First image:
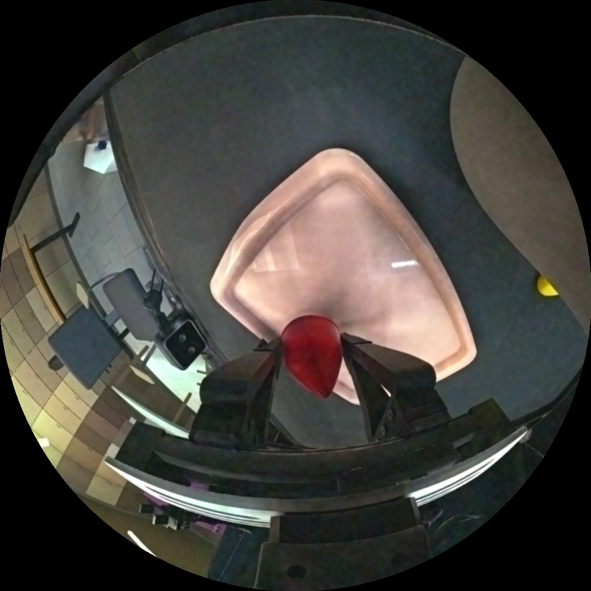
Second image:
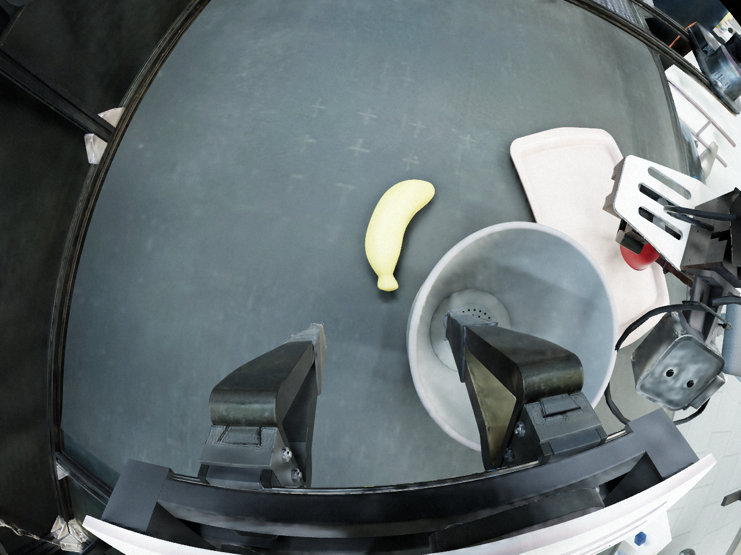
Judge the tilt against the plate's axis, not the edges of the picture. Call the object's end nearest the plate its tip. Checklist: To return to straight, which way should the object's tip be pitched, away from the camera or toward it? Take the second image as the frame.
The tip should be pitched 11° toward the camera.

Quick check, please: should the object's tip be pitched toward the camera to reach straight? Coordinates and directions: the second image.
Yes

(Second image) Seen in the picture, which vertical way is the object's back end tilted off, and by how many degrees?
Up, 10°

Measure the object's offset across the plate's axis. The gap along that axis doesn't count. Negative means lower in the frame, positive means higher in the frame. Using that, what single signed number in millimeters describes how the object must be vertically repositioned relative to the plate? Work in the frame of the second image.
+27.3 mm

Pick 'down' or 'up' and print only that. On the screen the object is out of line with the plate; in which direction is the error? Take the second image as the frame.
down

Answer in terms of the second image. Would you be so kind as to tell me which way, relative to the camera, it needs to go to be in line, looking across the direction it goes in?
Toward the camera

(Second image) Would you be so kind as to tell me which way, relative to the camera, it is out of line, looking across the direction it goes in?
Away from the camera
